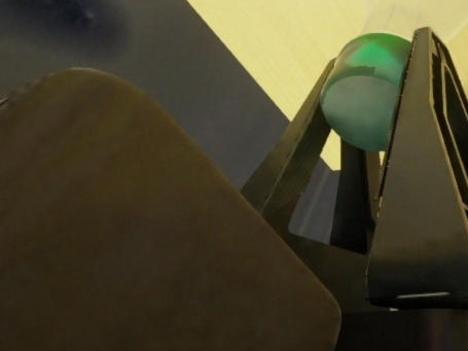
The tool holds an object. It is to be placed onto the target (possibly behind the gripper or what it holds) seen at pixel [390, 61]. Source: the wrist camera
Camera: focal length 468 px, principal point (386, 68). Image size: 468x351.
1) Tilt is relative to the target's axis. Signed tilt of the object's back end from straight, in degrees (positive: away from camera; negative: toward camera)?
-9°
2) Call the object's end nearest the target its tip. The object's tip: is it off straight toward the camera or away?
Away, by 9°.
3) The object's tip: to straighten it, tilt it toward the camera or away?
Toward, by 9°.
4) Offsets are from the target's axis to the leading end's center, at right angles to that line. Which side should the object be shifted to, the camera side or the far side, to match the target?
The camera side, 2.4 mm.
